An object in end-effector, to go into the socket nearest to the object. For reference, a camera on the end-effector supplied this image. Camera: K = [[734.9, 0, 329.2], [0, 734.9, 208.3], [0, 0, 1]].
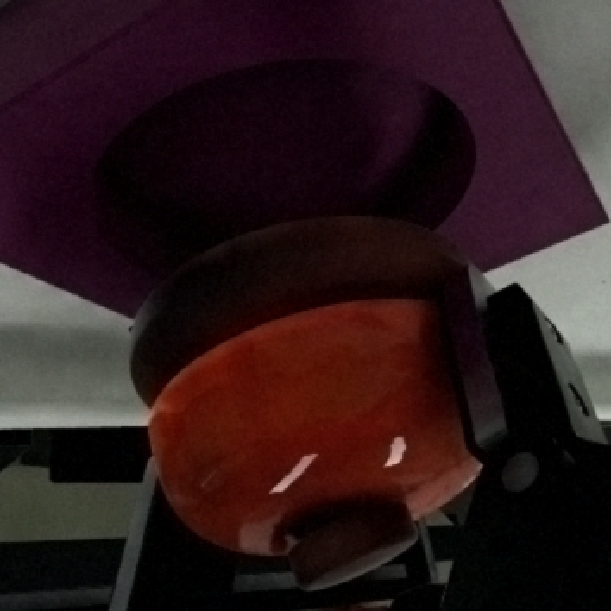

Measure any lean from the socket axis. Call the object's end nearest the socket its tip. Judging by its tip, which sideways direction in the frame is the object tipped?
Left
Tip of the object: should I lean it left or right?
Right.
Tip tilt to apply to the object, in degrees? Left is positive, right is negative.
-2°
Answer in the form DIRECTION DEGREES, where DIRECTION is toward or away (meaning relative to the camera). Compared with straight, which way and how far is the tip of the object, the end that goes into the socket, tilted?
away 7
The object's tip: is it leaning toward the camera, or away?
away
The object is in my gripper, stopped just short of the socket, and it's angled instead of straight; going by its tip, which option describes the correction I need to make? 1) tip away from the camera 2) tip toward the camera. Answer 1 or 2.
2
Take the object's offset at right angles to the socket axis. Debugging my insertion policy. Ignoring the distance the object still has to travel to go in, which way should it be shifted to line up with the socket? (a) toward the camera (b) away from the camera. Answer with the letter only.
a
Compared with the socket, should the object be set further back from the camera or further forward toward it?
Further forward
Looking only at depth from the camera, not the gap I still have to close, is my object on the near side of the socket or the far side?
It's on the far side.
